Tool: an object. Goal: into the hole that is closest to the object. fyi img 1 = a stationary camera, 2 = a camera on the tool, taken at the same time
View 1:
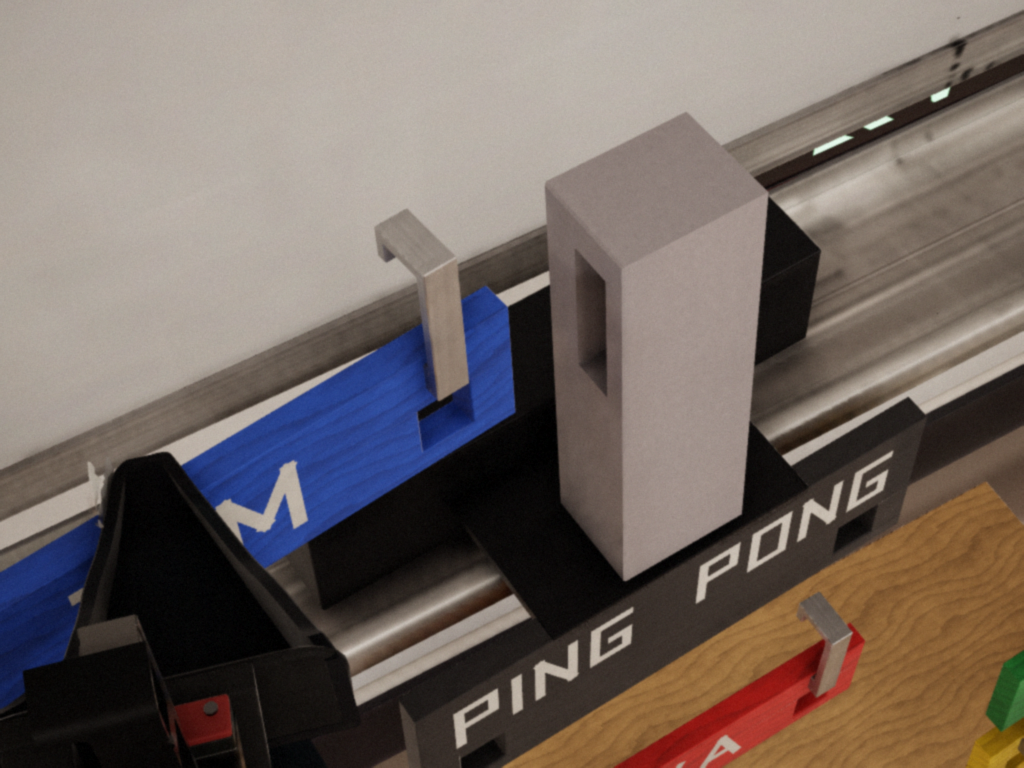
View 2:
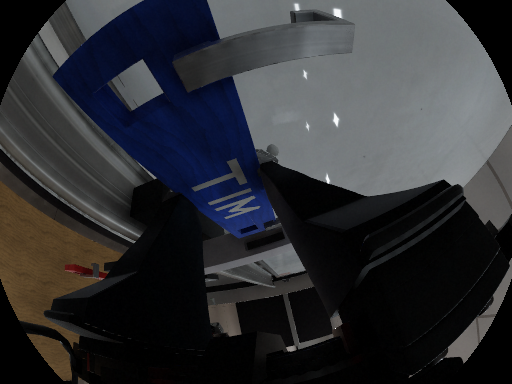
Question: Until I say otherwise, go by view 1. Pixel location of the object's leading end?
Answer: (501, 350)
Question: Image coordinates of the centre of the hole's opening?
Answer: (591, 324)
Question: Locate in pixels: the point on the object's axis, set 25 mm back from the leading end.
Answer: (406, 408)
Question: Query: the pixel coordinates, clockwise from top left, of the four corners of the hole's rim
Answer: (574, 247), (605, 281), (607, 397), (578, 364)
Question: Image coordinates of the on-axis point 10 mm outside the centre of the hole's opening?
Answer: (552, 345)
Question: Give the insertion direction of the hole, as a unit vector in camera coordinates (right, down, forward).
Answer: [0.84, -0.45, 0.30]
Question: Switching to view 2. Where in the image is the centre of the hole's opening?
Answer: (263, 239)
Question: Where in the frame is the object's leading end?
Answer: (256, 228)
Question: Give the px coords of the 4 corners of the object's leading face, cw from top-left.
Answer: (236, 230), (274, 217), (277, 225), (238, 238)
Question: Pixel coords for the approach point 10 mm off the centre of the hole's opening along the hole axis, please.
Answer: (261, 236)
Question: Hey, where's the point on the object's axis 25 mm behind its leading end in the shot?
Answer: (250, 220)
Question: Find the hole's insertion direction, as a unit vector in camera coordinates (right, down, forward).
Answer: [0.21, 0.47, 0.86]
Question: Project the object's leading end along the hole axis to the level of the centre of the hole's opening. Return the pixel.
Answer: (260, 234)
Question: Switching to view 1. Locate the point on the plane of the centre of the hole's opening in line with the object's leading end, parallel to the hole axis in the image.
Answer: (576, 311)
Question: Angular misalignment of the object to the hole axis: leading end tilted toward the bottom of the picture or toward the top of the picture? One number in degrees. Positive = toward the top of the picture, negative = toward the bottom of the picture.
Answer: 3
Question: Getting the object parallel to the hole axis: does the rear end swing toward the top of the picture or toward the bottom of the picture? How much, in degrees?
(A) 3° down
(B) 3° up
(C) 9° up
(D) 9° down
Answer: B
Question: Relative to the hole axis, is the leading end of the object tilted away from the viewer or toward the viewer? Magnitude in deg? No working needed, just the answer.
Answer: away, 3°
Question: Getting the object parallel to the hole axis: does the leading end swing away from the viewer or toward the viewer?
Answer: toward
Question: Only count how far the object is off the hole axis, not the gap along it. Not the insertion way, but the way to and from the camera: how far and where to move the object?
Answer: 5 mm closer to the camera
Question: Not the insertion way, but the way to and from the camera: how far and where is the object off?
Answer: 5 mm too far from the camera
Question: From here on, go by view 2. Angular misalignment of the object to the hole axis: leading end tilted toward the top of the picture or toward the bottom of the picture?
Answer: up
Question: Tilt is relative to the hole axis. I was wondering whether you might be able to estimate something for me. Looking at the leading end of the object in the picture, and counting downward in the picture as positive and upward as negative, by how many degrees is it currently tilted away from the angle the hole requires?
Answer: -4°
